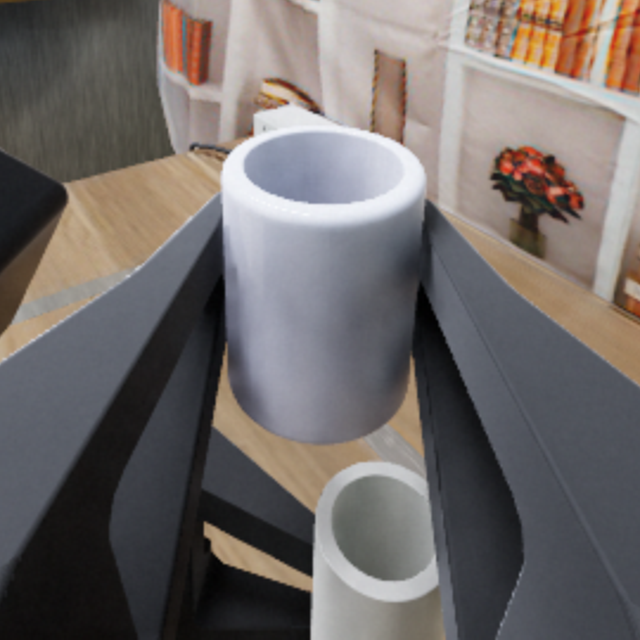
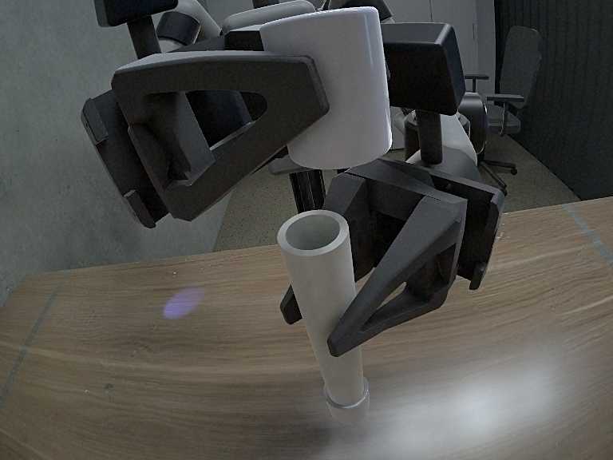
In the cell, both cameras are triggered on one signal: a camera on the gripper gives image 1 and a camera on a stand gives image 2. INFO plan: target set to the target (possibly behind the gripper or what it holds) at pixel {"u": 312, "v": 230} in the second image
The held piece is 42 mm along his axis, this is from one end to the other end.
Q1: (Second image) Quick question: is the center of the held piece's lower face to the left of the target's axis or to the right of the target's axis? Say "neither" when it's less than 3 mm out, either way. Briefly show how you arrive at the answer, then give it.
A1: Leading end at (340,146), target at (312,230)
Gap along the axis ≈ 28.0 mm
Pushed straight on, it lands at (349,215)
Its miss has a component of 38.8 px to the right
Scale that way ≈ 2.75 px/mm
Offset = 38.8 / 2.75 = 14.1 mm
Answer: right
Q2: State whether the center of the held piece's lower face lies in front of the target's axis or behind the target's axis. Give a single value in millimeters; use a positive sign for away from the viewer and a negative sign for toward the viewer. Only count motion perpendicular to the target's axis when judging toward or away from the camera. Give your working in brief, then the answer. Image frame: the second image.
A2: The second image: leading end at (340,146), target at (312,230)
The first image: leading end at (317,368), target at (384,523)
Let g be the gap along the axis, d the offset away from the second image's camera, and s the offset to the right in the second image
s ≈ 14.1 mm
In the second image it looks 24.5 mm out along the axis: 0.79 g + 0.62 d - 0.05 s = 24.5
In the first image it looks 20.9 mm out along the axis: 0.6 g - 0.61 d + 0.52 s = 20.9
Solving: g = 27.9 mm, d = 5.2 mm
Answer: 5.2
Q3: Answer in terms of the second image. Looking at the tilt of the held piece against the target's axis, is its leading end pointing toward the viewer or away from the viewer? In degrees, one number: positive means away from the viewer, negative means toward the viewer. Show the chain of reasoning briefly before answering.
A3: If it were straight, the held piece would be seen about 66° from end-on
It's seen about 67° from end-on
Its top leans 67 - 66 = 1° away from the viewer, so its leading end points toward the viewer
Answer: -1
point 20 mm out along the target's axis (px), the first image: (390,439)
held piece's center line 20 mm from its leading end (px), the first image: (320,277)
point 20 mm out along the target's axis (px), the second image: (302,182)
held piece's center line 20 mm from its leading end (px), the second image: (330,86)
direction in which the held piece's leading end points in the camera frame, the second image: [0.19, 0.78, 0.60]
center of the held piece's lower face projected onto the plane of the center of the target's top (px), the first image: (314,482)
